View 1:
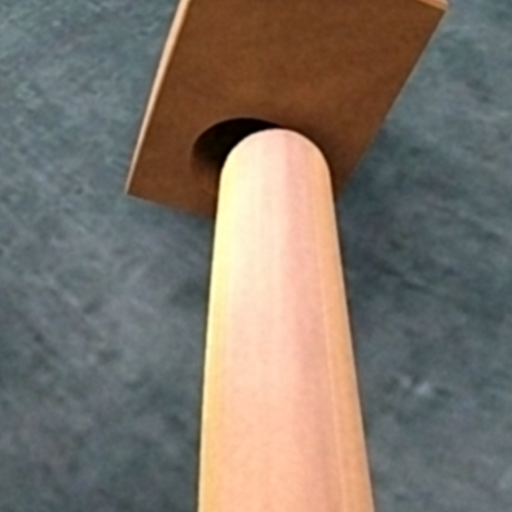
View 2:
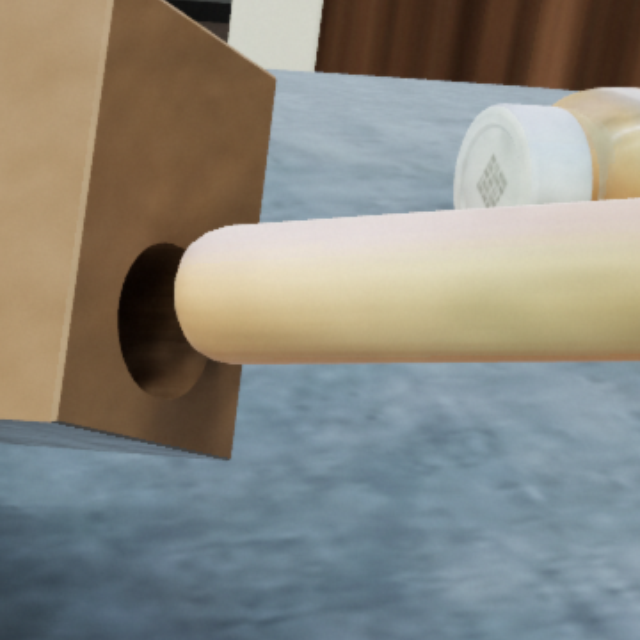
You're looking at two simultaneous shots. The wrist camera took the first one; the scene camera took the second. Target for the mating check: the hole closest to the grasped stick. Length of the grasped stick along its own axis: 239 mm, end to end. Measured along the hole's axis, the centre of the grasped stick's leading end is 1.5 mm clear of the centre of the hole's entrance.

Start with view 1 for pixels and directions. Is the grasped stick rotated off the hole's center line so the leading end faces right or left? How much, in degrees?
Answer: 1° left
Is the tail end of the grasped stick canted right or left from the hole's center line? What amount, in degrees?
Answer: 1° right
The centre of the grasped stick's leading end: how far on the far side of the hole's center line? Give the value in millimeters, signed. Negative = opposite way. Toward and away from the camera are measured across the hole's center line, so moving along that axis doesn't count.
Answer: -2
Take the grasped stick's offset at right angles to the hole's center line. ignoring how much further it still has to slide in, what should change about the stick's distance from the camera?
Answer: make it farther
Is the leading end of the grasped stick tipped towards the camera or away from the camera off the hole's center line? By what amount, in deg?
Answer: 1° away
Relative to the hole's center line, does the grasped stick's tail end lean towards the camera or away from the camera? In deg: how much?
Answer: 1° towards
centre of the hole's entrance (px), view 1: (247, 164)
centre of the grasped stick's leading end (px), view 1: (274, 159)
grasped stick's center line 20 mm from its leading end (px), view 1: (280, 261)
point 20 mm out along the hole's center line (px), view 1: (245, 266)
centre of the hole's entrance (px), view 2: (167, 321)
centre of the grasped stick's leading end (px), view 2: (198, 296)
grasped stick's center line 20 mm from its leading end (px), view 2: (357, 291)
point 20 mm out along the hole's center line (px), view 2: (326, 323)
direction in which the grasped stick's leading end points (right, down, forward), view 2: [-0.85, -0.02, 0.52]
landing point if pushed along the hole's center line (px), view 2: (187, 296)
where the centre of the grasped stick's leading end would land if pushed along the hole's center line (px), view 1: (274, 152)
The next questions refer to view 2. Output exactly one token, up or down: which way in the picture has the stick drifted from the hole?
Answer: up
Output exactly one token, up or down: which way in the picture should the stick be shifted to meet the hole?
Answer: down
